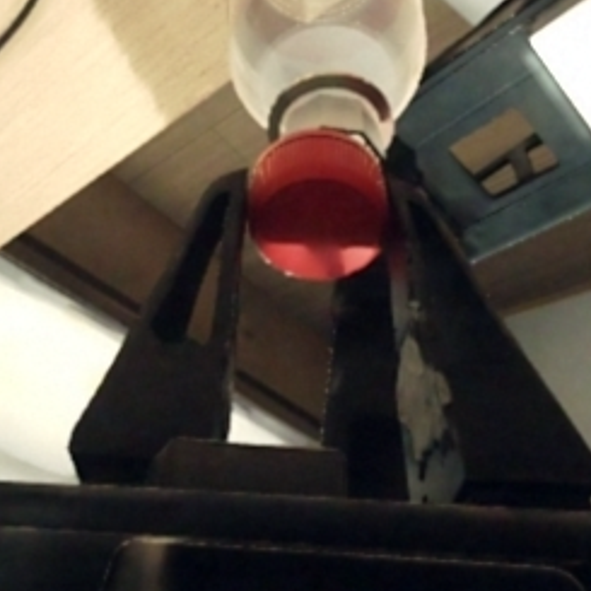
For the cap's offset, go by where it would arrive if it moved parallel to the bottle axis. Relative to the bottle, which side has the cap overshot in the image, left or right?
Left

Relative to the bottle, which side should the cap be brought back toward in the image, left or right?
Right

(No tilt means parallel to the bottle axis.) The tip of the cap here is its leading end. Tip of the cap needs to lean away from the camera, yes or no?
No
